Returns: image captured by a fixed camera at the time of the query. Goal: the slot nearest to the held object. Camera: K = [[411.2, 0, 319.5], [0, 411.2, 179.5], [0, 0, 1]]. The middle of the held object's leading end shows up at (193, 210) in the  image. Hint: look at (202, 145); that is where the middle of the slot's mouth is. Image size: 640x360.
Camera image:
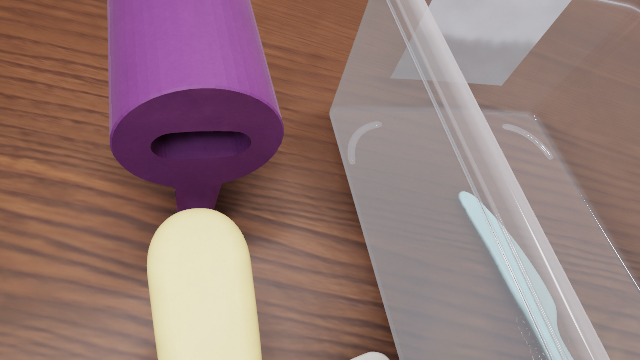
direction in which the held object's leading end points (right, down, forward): [-0.25, -0.86, 0.44]
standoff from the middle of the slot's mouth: 22 mm
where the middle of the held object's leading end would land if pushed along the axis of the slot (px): (184, 138)
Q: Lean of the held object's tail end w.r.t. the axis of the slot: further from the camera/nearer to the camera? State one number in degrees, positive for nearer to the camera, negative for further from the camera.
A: -1.4
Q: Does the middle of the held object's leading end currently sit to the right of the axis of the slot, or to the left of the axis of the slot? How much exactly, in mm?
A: left, 4 mm
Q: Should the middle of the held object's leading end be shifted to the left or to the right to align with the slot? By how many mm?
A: right, 4 mm
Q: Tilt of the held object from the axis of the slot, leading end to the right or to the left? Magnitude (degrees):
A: left, 0.2°
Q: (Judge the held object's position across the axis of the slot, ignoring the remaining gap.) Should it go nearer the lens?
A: No
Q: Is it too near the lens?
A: Yes
